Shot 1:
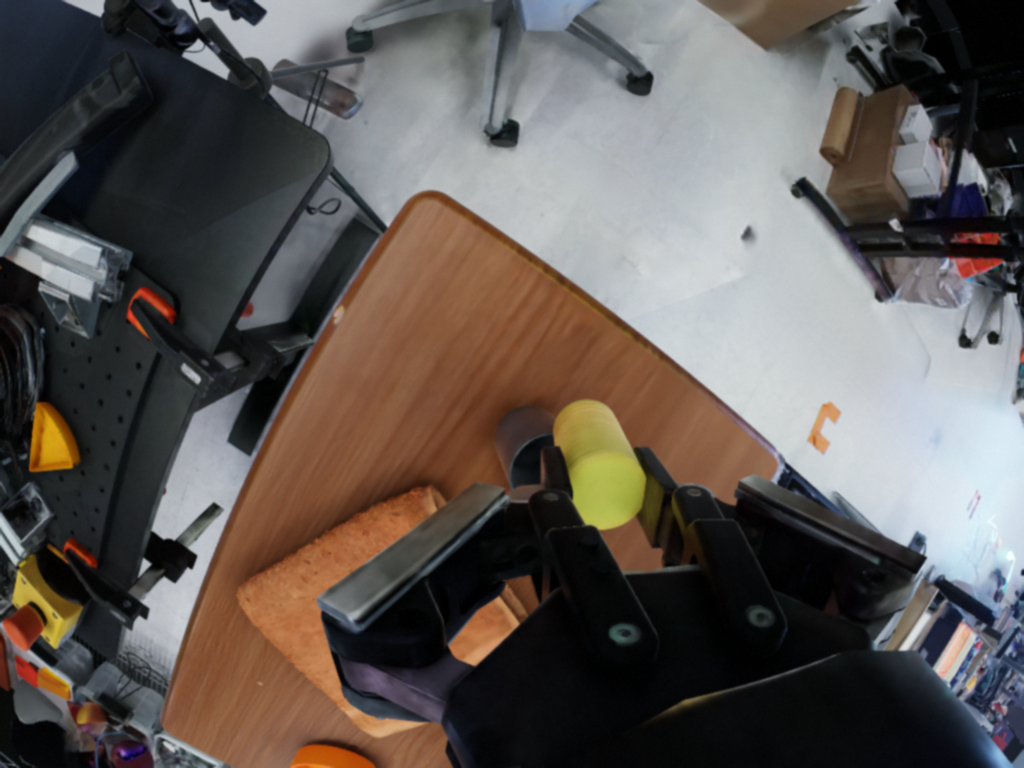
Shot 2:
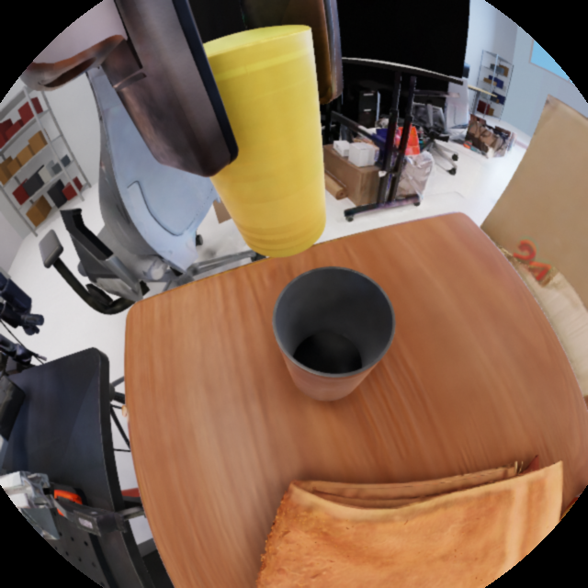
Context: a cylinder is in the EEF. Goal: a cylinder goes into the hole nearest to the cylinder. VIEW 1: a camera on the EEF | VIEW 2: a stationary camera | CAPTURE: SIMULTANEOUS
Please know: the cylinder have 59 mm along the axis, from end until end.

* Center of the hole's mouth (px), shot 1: (551, 473)
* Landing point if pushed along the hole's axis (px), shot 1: (572, 418)
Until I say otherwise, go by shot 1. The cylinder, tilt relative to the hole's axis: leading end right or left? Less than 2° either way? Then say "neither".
Right
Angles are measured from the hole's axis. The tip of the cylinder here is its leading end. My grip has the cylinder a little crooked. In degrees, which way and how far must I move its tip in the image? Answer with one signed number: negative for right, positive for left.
11°
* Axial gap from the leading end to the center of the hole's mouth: 21 mm
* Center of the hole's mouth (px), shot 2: (334, 315)
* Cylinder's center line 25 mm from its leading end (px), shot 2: (266, 164)
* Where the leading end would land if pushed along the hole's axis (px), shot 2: (288, 261)
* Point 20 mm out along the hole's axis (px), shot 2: (339, 281)
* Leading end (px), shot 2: (282, 220)
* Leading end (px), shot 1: (585, 430)
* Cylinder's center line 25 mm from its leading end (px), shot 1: (592, 452)
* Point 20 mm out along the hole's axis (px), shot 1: (561, 489)
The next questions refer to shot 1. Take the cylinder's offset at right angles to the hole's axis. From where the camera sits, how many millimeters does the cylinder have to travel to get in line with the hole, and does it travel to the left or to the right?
10 mm, to the left
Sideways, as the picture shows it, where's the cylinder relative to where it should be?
Too far right
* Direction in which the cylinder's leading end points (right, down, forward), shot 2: [0.13, 0.36, 0.92]
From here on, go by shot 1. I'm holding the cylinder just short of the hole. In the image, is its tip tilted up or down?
Up
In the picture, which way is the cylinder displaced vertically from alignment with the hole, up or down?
Up
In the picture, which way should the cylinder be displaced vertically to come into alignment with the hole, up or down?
Down
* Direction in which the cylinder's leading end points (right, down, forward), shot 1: [0.04, -0.26, 0.96]
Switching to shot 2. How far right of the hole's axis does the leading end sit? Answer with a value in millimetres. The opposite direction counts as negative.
-17
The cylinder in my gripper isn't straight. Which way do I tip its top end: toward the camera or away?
Away from the camera.
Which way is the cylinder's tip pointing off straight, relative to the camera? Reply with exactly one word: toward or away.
away
